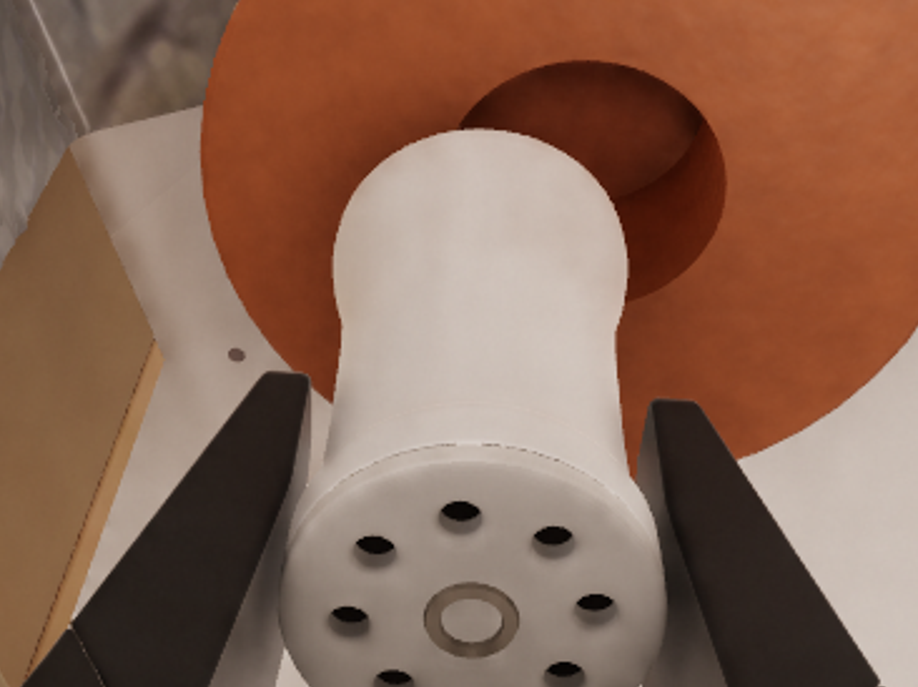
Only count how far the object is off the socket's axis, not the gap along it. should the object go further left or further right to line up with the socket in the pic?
further right

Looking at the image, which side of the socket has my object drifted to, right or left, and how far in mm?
Left, 10.9 mm

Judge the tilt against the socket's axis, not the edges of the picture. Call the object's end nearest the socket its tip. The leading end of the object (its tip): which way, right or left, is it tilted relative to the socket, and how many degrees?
Left, 2°

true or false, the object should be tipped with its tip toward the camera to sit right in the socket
true

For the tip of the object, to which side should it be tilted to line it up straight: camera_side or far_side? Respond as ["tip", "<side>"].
["tip", "camera_side"]
